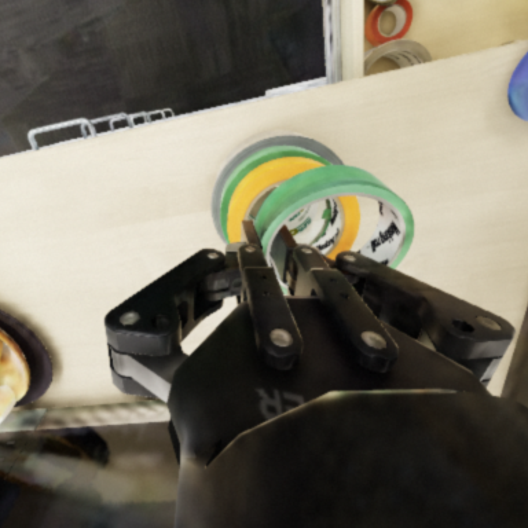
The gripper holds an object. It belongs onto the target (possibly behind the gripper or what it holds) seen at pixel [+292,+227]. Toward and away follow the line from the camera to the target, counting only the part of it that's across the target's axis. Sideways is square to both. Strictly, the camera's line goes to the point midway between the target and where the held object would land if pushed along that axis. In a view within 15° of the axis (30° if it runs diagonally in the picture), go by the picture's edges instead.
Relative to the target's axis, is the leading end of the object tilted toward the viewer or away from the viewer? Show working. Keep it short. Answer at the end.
If it were straight, the object would be seen about 31° from end-on
It's seen about 41° from end-on
Its back end leans 41 - 31 = 10° away from the viewer, so its leading end points toward the viewer
Answer: Toward

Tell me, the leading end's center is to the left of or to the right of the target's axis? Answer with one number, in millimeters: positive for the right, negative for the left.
17.3

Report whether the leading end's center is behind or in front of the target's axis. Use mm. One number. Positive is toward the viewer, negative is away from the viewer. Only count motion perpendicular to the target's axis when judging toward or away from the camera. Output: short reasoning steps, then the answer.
Leading end at (320, 227), target at (292, 227)
Gap along the axis ≈ 29.0 mm
Pushed straight on, it lands at (308, 210)
Its miss has a component of 7.8 px toward the viewer
Scale that way ≈ 1.12 px/mm
Offset = 7.8 / 1.12 = 7.0 mm
Answer: 7.0
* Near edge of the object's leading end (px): (292, 175)
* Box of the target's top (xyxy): [227, 162, 360, 281]
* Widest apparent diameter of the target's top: 134 px
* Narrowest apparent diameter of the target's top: 117 px
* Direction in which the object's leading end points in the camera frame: [-0.01, -0.55, 0.84]
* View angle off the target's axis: 29°
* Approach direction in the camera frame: [0.05, -0.39, 0.92]
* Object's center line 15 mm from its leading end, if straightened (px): (327, 237)
